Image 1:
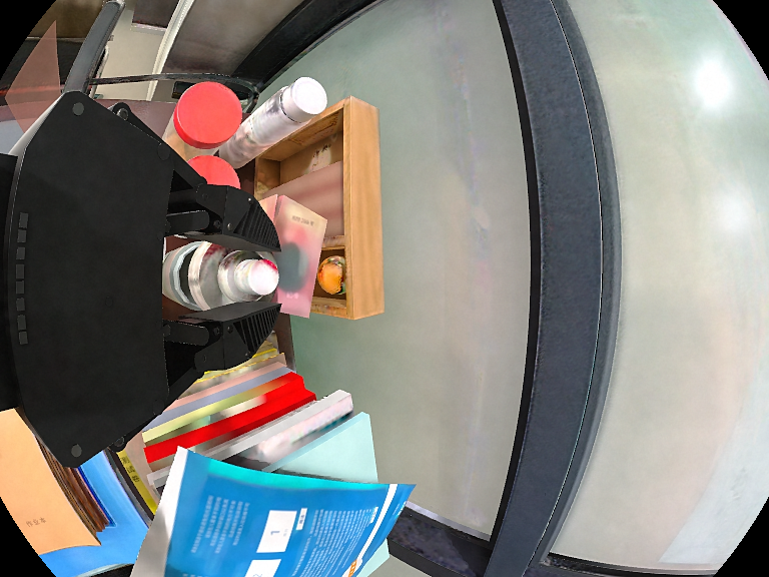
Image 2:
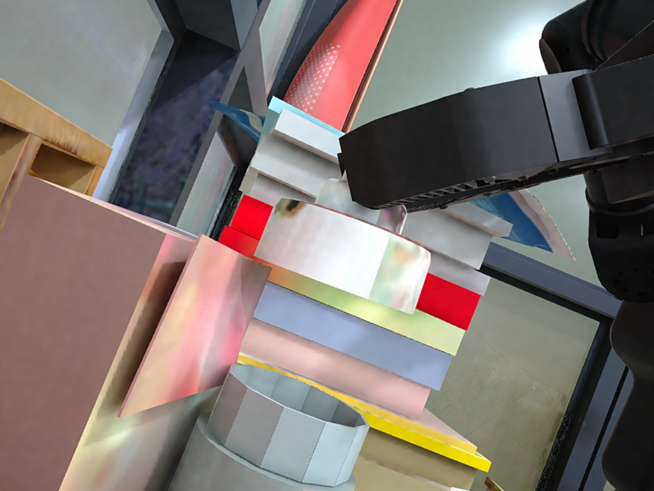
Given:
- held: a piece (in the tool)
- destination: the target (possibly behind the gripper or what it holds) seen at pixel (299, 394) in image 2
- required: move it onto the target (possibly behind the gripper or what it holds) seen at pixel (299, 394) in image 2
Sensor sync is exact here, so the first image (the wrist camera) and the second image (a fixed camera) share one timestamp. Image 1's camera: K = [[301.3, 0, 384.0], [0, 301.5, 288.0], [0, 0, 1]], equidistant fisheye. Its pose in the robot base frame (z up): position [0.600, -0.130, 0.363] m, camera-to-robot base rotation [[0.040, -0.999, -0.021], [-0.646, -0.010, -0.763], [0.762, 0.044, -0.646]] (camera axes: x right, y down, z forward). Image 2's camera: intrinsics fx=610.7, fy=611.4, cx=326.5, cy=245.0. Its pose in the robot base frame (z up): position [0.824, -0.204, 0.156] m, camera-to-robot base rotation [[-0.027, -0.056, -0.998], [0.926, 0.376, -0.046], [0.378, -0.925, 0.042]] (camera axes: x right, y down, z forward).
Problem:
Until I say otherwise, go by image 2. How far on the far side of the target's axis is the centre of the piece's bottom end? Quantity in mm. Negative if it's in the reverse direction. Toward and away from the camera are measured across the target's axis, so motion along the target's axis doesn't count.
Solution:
-0.5
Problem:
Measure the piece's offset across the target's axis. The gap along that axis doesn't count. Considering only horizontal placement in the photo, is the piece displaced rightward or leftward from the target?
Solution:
It's displaced leftward.
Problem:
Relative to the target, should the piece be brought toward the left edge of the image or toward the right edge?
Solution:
It should be brought toward the right edge.
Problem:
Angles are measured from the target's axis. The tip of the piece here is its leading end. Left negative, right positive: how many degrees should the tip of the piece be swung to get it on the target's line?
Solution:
-1.9°
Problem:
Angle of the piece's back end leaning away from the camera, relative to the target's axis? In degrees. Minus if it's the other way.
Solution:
-0.1
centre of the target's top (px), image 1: (208, 276)
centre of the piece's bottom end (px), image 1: (228, 276)
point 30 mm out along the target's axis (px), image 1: (219, 276)
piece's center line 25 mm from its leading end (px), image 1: (242, 276)
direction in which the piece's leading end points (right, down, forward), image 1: [-0.78, -0.04, 0.62]
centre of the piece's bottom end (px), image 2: (333, 284)
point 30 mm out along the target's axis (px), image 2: (330, 317)
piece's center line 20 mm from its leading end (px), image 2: (352, 233)
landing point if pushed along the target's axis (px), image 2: (290, 391)
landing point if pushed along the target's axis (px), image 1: (212, 275)
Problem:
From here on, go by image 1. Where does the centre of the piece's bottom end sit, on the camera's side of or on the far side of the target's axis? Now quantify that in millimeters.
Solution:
3.6 mm to the far side
